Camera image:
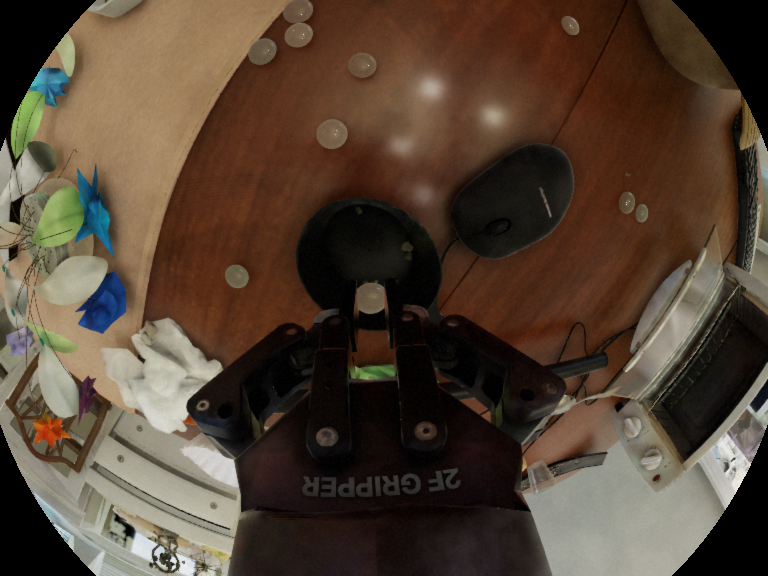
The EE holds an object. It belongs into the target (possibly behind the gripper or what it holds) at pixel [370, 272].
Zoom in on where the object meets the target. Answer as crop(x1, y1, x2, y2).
crop(250, 160, 520, 430)
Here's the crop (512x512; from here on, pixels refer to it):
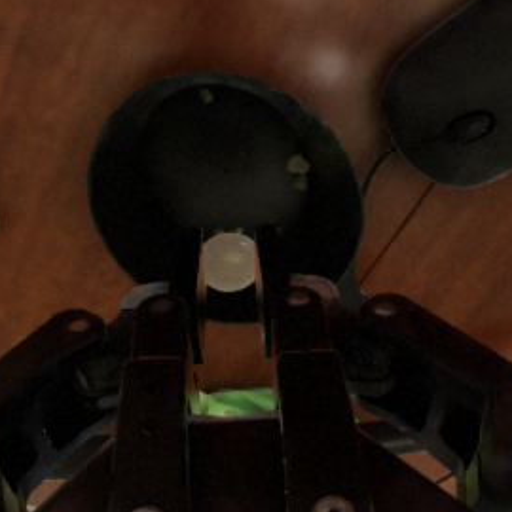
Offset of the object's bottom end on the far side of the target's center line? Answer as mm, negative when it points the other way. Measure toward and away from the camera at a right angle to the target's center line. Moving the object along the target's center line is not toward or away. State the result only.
10.0
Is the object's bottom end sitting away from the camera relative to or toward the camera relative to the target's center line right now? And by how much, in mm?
away, 10.0 mm
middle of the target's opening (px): [229, 213]
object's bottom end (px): [229, 254]
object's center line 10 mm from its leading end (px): [230, 274]
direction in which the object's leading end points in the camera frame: [-0.07, -0.57, 0.82]
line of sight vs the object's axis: 36 deg
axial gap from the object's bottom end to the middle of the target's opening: 8.2 mm
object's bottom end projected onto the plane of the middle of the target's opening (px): [228, 241]
